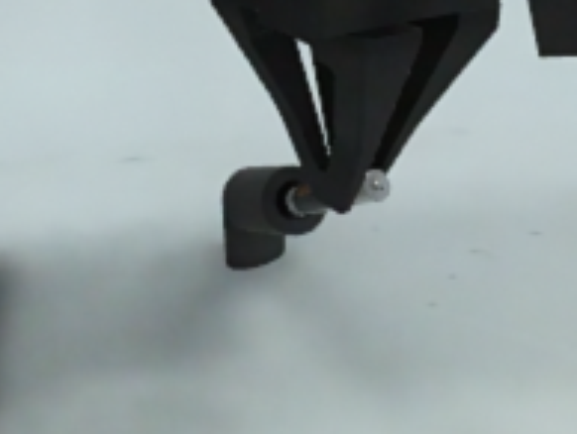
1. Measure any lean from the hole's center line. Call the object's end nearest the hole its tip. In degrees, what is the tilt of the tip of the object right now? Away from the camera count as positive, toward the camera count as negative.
-8.7°
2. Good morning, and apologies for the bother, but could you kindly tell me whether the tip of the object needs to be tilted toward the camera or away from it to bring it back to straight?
Away
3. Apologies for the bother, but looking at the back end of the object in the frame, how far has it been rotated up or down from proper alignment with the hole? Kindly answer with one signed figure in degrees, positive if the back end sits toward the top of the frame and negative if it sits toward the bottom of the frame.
+8.8°
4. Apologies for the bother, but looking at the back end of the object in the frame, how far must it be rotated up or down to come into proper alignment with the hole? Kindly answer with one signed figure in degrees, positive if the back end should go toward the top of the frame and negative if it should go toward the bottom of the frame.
-8.8°
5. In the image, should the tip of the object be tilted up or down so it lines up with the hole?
up
